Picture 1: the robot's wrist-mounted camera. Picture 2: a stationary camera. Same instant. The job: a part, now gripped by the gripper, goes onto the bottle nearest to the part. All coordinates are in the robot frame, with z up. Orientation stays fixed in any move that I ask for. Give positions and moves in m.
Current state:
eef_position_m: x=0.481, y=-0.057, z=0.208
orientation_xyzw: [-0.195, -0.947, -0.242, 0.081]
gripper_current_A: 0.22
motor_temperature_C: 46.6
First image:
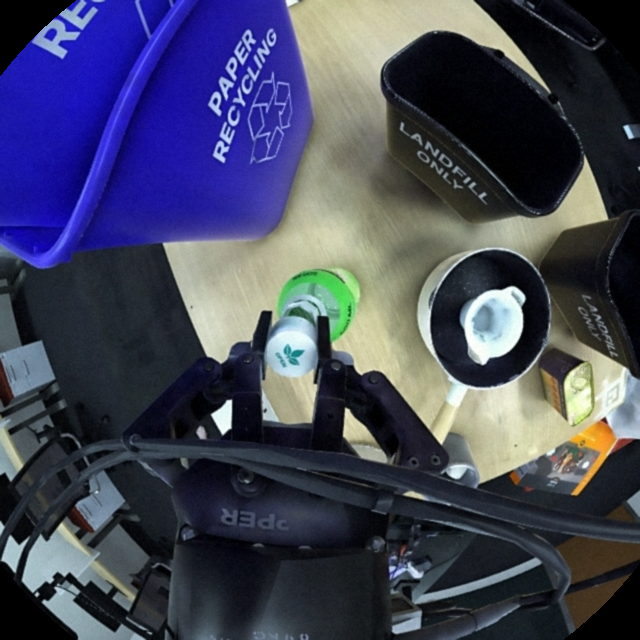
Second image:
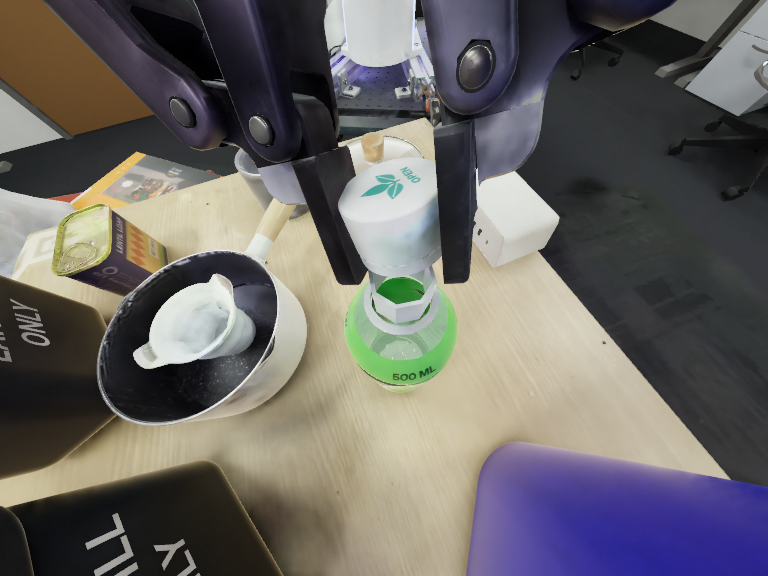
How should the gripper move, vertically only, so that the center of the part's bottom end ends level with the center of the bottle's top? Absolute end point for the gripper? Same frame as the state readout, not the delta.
x=0.481, y=-0.057, z=0.200
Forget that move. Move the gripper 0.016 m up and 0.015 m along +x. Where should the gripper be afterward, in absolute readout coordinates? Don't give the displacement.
x=0.496, y=-0.057, z=0.224
